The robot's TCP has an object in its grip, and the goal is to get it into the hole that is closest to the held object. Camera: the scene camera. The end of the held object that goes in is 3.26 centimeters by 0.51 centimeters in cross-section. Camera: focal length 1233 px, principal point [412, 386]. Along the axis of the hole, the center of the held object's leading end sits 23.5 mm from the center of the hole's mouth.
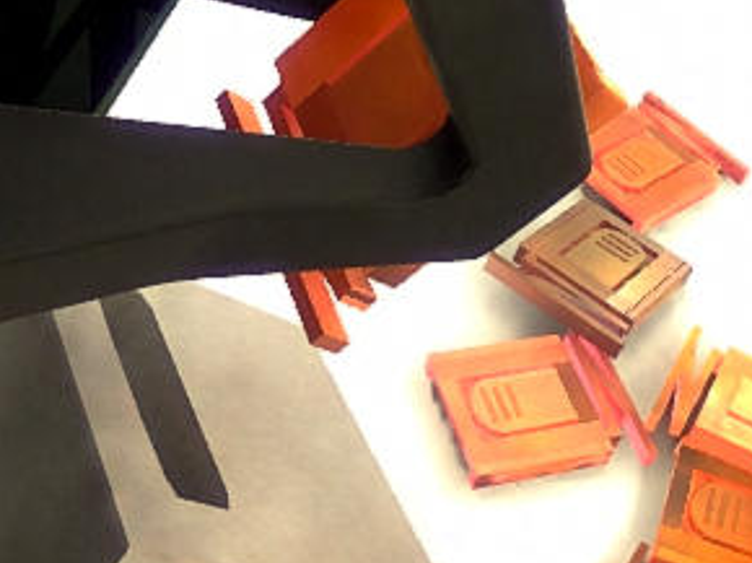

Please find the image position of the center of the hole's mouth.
[156, 385]
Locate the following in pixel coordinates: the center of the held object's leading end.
[272, 220]
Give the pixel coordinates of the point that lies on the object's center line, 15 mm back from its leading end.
[379, 128]
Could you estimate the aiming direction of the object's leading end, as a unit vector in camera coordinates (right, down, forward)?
[-0.74, 0.54, 0.40]
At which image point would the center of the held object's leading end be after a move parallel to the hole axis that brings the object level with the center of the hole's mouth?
[145, 382]
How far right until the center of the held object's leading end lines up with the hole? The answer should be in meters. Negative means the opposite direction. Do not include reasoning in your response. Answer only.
0.0011
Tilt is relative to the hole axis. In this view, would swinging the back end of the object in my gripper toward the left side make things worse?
No
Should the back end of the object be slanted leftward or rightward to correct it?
It should be slanted leftward.
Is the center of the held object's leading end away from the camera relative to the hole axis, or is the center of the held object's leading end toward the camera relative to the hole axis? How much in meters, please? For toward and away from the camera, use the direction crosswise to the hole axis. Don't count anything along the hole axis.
toward, 0.0011 m
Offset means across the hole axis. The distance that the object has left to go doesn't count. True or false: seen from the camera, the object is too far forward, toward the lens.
True
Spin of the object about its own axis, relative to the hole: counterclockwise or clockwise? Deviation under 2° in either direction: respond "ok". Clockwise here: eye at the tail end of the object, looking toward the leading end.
counterclockwise
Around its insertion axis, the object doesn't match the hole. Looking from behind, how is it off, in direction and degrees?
Counter-clockwise by 8°
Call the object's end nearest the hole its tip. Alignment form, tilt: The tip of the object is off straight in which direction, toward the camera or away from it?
The tip is off straight by 6° away from the camera.
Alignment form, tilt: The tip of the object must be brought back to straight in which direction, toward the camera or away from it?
The tip must be brought back 6° toward the camera.
